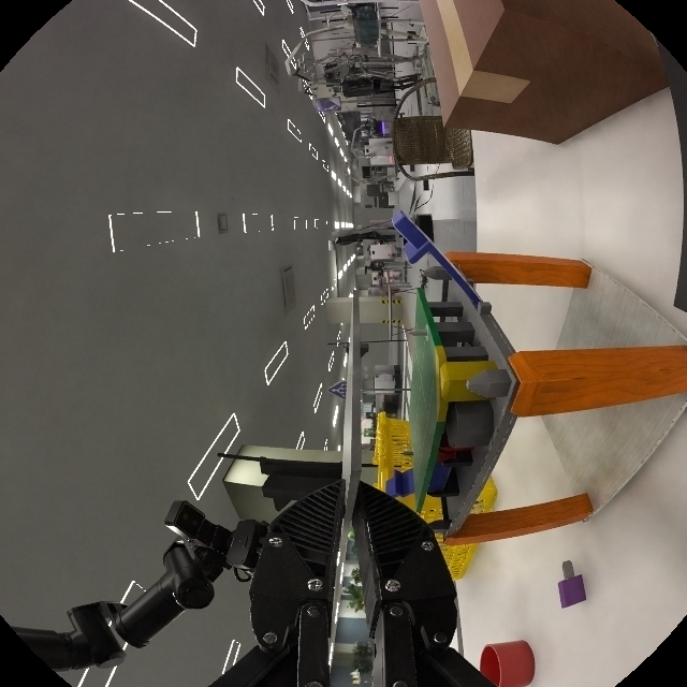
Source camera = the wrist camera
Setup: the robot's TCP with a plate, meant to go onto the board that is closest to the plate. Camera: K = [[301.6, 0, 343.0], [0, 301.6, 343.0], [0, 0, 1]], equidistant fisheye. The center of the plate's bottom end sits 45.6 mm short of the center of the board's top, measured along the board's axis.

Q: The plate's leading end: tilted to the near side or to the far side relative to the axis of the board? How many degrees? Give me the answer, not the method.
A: 7° to the far side
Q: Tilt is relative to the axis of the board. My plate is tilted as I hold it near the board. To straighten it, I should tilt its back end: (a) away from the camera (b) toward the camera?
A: a
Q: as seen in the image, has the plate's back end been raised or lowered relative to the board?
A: it's been raised.
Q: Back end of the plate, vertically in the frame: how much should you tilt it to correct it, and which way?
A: 2°, down
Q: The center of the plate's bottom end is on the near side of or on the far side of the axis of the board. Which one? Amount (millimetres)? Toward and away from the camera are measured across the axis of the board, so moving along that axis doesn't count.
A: Can't tell exactly from this view: somewhere between 16.0 mm to the near side and 5.0 mm to the far side. I'd look again from closer, or from another side.
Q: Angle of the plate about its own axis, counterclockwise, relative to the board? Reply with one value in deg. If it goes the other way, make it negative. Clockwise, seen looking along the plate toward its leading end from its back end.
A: -5
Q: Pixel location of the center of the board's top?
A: (419, 404)
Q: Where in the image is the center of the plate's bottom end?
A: (351, 434)
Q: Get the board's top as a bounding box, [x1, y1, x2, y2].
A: [408, 288, 439, 506]
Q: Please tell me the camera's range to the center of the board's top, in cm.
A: 20.8 cm
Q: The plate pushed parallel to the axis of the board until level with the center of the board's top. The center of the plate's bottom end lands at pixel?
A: (421, 433)
